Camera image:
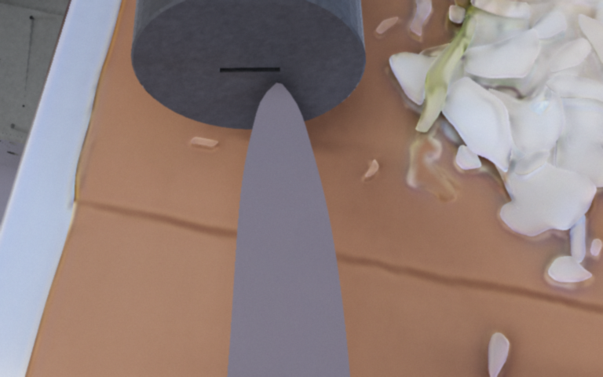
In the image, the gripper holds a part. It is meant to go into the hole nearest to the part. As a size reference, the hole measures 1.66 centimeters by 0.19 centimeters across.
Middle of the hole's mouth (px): (249, 69)
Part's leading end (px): (278, 84)
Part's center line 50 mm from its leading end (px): (281, 207)
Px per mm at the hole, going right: 3.7
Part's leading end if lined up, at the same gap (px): (249, 71)
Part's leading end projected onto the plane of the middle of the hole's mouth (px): (278, 82)
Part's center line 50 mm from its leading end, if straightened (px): (281, 249)
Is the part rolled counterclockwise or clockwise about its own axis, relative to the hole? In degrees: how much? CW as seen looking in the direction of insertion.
Clockwise, 1.5°
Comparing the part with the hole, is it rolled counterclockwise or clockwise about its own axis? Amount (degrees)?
Clockwise, 1.5°
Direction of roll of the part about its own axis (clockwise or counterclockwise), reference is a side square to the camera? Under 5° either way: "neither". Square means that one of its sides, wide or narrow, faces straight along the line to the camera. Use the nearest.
neither
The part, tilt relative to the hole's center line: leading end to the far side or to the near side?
Far side
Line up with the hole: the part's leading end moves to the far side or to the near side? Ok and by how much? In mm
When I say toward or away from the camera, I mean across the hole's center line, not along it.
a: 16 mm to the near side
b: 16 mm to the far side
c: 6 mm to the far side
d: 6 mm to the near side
d
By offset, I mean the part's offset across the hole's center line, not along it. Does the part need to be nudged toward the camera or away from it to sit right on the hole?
Toward it
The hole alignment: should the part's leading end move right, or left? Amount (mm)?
Left, 8 mm
